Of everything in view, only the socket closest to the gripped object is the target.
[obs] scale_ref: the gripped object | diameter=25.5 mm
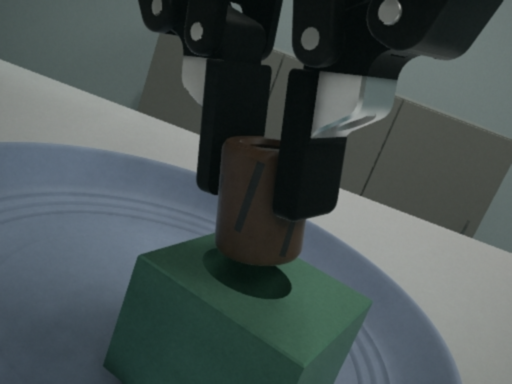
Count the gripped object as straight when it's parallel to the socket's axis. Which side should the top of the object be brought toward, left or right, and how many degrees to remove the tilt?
Right, 14°
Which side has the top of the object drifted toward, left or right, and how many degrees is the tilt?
Left, 14°
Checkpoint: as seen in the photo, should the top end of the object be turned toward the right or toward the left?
right
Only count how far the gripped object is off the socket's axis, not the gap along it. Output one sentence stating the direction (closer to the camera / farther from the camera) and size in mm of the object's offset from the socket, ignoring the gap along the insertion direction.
The object is 1.5 mm farther from the camera.
